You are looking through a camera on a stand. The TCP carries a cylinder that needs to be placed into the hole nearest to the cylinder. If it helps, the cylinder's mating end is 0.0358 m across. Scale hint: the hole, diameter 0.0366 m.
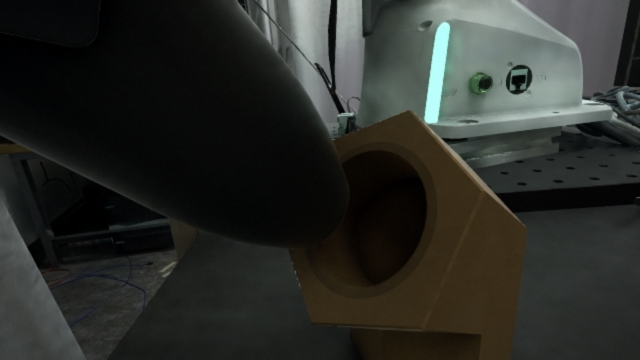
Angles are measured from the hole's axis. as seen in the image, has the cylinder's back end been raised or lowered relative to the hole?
it's been raised.

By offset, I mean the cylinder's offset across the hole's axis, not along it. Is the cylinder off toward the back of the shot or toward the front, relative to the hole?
Toward the back

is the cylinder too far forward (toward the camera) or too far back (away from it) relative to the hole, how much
too far back, 12.9 mm

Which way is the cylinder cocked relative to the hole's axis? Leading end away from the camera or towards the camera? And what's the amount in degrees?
5.5° away

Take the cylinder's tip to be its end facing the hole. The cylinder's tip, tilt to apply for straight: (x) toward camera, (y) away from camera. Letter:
x

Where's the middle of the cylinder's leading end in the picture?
[311, 208]

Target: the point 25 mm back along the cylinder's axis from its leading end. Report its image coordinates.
[253, 160]

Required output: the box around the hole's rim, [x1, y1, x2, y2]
[309, 150, 426, 287]

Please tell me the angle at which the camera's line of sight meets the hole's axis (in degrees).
39.3

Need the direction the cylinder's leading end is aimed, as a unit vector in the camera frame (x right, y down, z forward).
[0.51, 0.49, 0.71]

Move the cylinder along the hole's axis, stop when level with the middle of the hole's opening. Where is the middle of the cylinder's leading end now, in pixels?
[323, 213]
